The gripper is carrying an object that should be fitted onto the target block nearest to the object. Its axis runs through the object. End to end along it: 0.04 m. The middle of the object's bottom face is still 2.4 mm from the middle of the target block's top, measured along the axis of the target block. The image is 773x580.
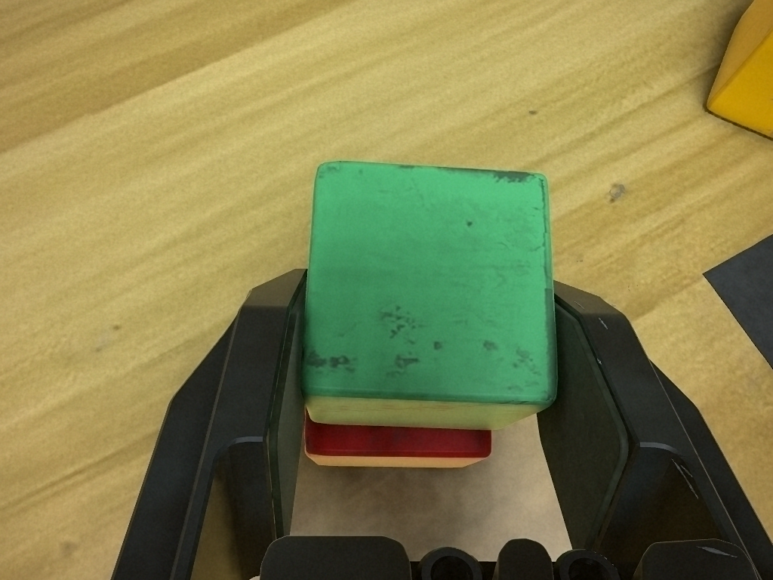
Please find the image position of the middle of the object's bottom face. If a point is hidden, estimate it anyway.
(408, 334)

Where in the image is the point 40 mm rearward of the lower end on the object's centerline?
(432, 274)

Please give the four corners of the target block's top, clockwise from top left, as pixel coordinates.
(311, 274), (487, 278), (494, 458), (302, 455)

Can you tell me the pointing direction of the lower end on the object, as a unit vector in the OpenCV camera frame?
[-0.06, 0.30, 0.95]

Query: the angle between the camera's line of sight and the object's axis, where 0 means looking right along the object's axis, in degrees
15 deg

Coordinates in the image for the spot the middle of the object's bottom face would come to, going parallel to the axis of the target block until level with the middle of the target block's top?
(407, 337)

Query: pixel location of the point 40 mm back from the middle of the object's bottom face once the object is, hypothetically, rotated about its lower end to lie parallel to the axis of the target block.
(427, 274)

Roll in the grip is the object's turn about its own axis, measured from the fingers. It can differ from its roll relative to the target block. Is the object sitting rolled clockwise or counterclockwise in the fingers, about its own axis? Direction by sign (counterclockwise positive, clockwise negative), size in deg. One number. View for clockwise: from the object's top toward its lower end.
-1

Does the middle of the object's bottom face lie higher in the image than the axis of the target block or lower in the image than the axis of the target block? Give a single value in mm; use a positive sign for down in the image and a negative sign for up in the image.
-5.8

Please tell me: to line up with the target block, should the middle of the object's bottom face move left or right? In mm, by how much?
Left, 1.9 mm

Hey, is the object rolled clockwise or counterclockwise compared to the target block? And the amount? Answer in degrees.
Clockwise, 1 deg

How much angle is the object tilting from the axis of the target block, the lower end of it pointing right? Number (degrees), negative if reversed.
-1

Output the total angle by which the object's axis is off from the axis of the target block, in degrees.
1 deg
